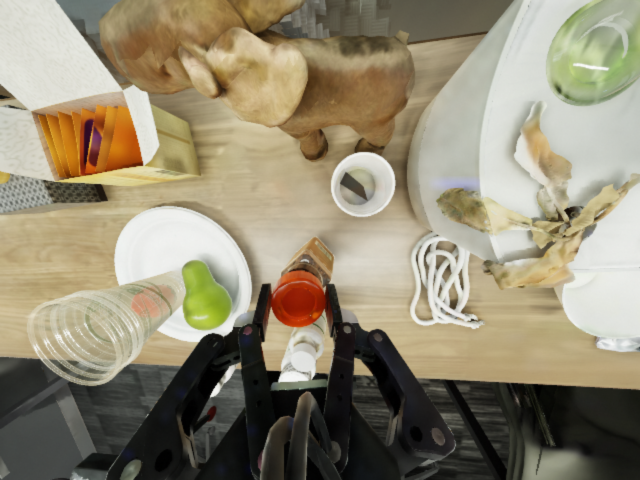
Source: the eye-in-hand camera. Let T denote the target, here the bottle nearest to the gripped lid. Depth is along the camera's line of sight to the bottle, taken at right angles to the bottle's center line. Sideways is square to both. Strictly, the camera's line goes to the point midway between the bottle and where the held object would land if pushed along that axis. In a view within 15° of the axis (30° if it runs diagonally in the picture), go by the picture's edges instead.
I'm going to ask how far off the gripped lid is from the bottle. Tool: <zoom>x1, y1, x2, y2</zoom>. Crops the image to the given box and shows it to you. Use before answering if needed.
<zoom>260, 240, 360, 340</zoom>
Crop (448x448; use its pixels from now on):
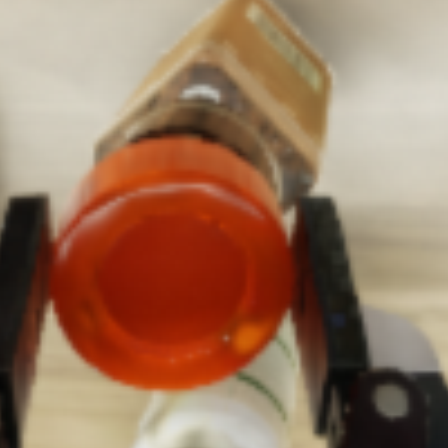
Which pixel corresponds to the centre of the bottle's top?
(184, 210)
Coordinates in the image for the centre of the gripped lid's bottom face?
(172, 244)
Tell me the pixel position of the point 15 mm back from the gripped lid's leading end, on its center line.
(174, 285)
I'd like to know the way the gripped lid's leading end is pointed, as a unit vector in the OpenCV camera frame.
[-0.13, -0.21, 0.97]
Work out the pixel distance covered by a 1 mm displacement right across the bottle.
4.8
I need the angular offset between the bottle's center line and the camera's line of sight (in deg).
29.2 degrees
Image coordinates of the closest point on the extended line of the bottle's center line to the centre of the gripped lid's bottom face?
(171, 241)
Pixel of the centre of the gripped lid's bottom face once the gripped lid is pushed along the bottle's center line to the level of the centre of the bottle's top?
(185, 214)
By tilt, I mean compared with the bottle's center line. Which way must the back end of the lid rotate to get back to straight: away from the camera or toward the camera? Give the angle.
Away from the camera, 6.2°
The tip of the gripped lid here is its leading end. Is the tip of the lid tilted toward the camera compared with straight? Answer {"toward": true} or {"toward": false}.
{"toward": false}
